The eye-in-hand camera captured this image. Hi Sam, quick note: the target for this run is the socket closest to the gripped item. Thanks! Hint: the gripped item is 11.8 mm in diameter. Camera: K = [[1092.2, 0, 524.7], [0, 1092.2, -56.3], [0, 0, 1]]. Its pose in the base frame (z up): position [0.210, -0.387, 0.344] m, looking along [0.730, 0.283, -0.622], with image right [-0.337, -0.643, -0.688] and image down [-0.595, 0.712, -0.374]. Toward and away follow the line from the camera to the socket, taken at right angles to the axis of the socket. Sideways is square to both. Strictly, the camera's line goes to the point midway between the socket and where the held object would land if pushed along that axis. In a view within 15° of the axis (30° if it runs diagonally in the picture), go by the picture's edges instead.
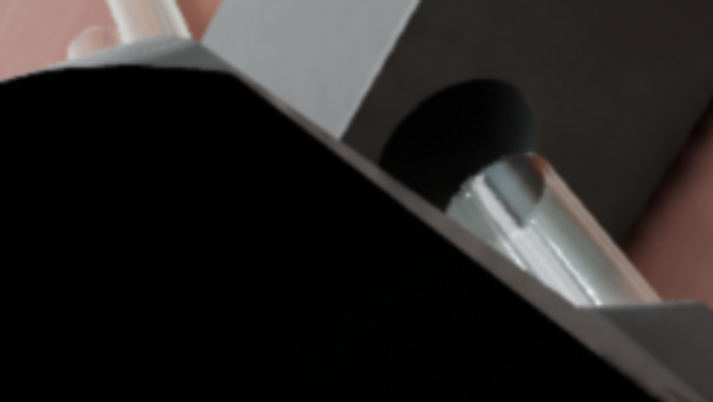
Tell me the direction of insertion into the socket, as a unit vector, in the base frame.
[0.97, 0.23, 0.00]

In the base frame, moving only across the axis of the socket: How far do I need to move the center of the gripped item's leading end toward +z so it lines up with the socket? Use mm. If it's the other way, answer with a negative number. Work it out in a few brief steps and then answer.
Move to the right ≈ -0.2 mm, along [0.21, -0.88, -0.42]
Move away from the viewer ≈ -5.5 mm, along [-0.09, 0.41, -0.91]
z: -0.2 × -0.42 + -5.5 × -0.91 = 5.1 mm
Answer: 5.1

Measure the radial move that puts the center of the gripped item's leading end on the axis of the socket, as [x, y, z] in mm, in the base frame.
[0.5, -2.1, 5.0]

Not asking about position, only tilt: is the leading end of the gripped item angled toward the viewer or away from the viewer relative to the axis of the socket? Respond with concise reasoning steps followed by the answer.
Leading end at (496, 201)
10 mm back along its center line: (555, 278)
If it were straight, that would be at (549, 270)
The difference has a component of 10.7 px away from the viewer
At about 7.2 px/mm, that's 10.7 / 7.2 = 1.5 mm
Its back end leans asin(1.5 / 10) = 9° that way, so its leading end points toward the viewer
Answer: Toward

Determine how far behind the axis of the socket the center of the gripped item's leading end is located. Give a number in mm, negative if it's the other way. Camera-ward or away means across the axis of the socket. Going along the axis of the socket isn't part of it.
5.5

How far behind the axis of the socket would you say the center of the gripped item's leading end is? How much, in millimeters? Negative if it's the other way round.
5.5
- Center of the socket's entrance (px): (460, 156)
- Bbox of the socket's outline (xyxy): [377, 79, 538, 230]
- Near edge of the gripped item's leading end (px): (474, 172)
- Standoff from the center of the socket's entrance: 2.2 mm
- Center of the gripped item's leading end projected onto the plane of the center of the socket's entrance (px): (486, 187)
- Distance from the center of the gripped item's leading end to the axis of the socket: 5.5 mm
